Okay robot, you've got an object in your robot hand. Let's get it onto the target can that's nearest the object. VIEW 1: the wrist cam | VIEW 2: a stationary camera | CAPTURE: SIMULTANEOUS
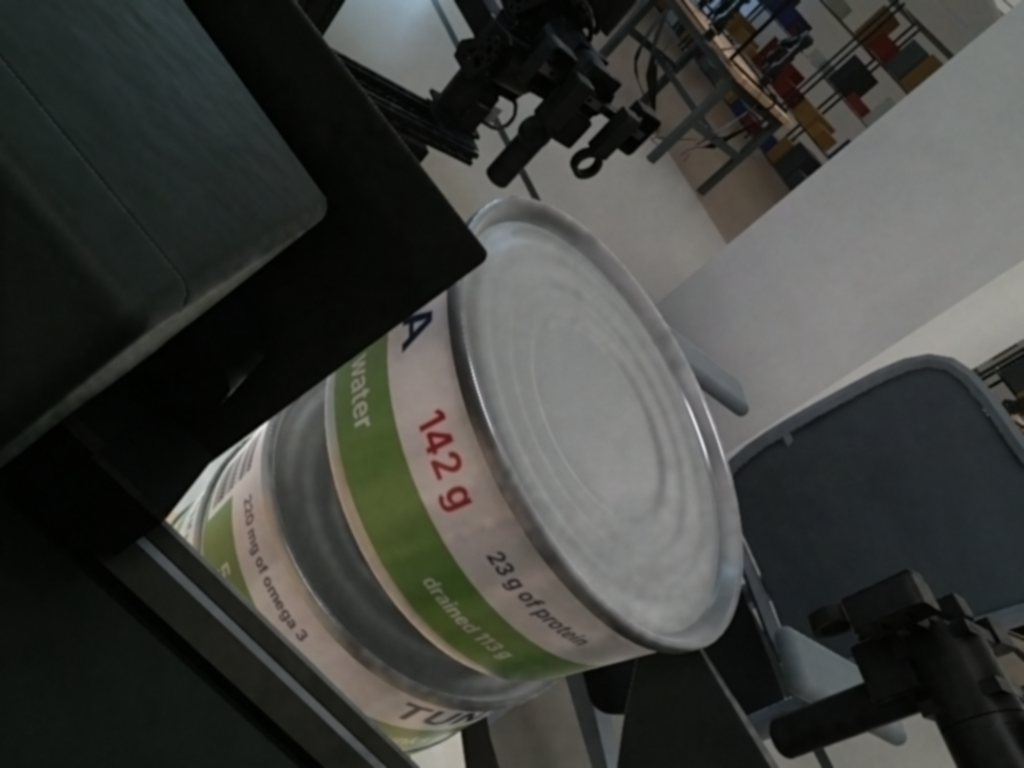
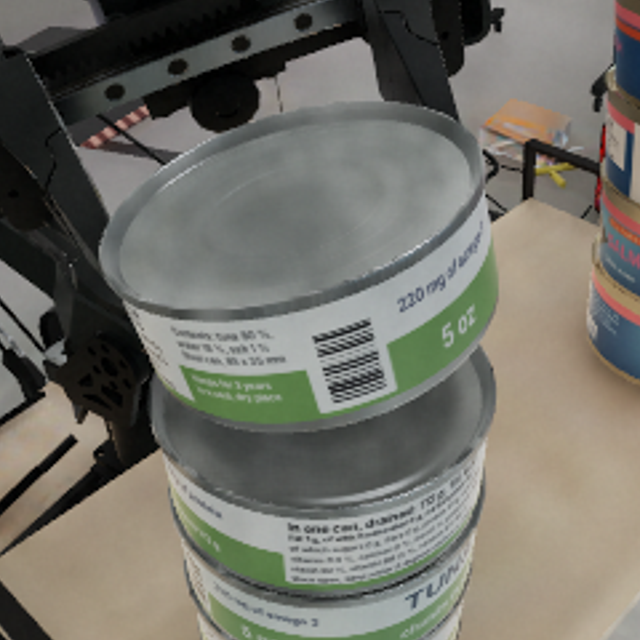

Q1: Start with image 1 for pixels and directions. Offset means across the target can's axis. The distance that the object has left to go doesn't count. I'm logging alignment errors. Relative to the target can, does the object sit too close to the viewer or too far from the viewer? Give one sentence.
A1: It sits too close to the viewer.
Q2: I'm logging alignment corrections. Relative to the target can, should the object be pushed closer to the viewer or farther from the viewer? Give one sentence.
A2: It should be pushed farther from the viewer.
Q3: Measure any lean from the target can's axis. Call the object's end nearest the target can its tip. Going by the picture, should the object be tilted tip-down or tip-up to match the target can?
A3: tip-down
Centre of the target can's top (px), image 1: (449, 506)
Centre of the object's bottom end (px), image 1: (481, 471)
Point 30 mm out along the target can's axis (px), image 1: (540, 433)
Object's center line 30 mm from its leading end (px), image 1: (601, 414)
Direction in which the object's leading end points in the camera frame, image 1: [-0.76, 0.40, 0.51]
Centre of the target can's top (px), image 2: (321, 378)
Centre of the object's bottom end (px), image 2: (325, 315)
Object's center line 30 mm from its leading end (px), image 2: (291, 207)
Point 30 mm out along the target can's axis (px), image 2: (314, 275)
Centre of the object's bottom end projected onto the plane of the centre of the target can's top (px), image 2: (328, 367)
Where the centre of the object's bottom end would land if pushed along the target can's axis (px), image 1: (435, 508)
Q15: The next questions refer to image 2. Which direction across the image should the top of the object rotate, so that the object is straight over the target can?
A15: Right
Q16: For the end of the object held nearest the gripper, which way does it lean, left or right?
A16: left
